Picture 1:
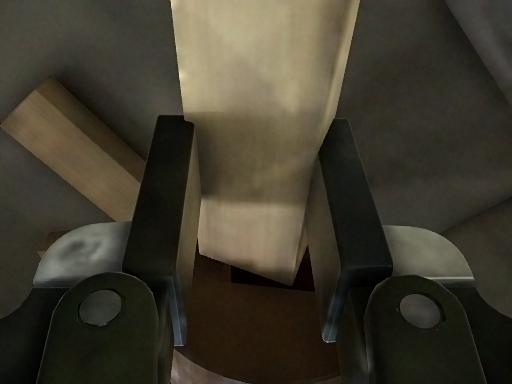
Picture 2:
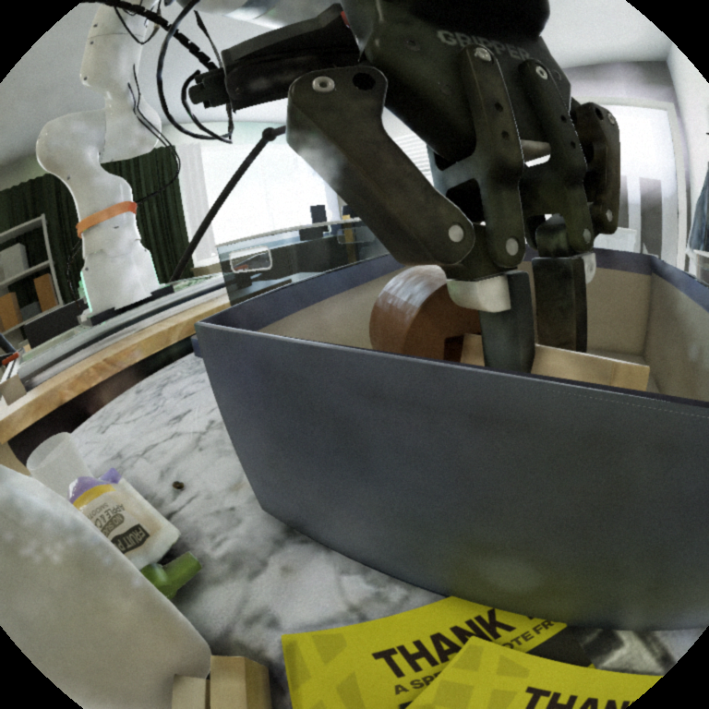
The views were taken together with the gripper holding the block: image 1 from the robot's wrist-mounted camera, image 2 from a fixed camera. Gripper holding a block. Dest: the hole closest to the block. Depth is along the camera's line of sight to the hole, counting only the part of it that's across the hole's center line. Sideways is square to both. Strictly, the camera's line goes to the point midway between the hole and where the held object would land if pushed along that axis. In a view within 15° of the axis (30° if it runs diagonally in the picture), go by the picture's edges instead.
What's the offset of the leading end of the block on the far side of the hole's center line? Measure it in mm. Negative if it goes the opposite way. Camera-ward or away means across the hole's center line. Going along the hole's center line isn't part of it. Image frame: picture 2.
4.1
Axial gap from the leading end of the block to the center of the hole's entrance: 5.8 mm
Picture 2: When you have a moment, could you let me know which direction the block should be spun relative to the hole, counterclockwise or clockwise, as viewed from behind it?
Counterclockwise
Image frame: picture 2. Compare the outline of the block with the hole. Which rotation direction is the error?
Clockwise
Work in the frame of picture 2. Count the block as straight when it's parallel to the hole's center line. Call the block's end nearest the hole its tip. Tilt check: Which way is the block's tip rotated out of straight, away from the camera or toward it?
The tip is rotated 10.0° away from the camera.
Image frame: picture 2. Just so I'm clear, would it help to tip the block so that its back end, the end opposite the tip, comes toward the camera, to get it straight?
No
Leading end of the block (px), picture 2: [484, 351]
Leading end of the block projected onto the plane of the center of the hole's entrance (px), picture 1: [254, 264]
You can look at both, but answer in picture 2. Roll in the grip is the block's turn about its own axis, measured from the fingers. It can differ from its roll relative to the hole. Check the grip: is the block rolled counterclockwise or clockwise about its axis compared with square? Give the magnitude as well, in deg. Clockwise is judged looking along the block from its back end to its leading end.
Clockwise, 22.2°
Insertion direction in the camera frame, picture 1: [-0.02, 0.81, 0.59]
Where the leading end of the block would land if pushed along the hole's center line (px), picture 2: [477, 347]
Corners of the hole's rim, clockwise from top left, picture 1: [230, 239], [324, 249], [324, 293], [219, 281]
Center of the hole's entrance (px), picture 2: [467, 350]
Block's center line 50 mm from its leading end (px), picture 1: [262, 95]
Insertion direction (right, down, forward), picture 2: [-0.26, -0.36, 0.89]
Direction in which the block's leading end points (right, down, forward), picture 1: [-0.03, 0.64, 0.77]
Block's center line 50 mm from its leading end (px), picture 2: [565, 372]
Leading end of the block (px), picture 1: [254, 248]
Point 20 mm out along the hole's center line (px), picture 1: [277, 205]
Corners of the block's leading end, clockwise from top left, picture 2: [463, 333], [506, 338], [502, 369], [459, 365]
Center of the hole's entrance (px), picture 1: [274, 264]
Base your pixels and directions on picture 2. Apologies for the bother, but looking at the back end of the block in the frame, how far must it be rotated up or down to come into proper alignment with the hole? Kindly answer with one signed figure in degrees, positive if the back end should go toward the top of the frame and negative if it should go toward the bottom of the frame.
-9.8°
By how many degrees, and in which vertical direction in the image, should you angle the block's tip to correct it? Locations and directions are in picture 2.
9.8° up
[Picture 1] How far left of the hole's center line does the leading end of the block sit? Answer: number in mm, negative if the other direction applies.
5.4
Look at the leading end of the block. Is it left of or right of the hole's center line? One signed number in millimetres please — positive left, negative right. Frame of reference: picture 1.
5.4
